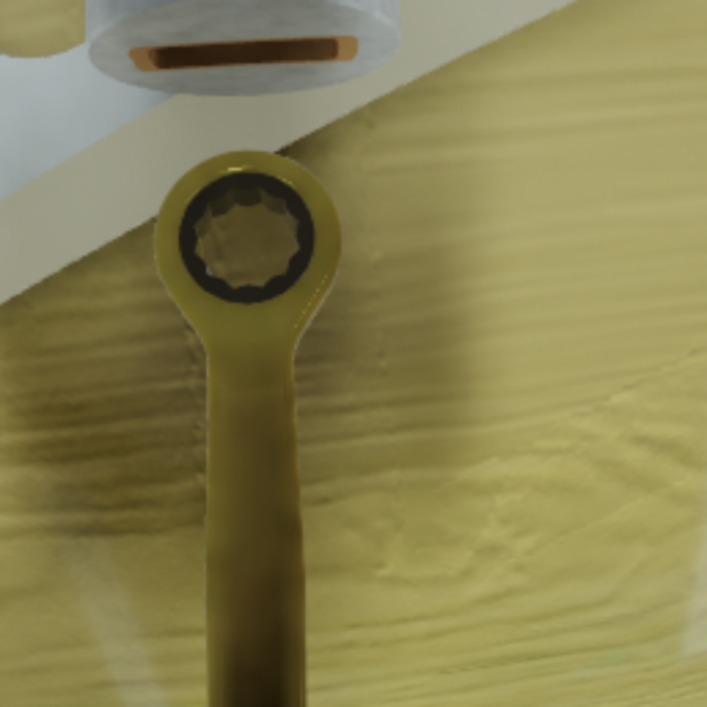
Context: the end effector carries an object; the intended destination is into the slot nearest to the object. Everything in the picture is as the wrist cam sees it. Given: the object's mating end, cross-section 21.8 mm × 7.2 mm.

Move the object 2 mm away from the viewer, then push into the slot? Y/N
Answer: No. That move goes the wrong way. Swing the object's tail end 8° away from the viewer, pivoting on its leading end. Shift the object 2 mm toward the viewer. Then guide it straight in.
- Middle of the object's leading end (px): (245, 156)
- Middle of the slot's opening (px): (244, 53)
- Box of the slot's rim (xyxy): [144, 38, 339, 69]
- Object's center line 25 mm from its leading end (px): (250, 363)
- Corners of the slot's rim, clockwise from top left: (144, 49), (339, 38), (337, 59), (156, 69)
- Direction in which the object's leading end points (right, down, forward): [-0.02, -0.99, 0.12]
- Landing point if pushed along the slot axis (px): (242, 57)
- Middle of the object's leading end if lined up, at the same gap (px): (247, 153)
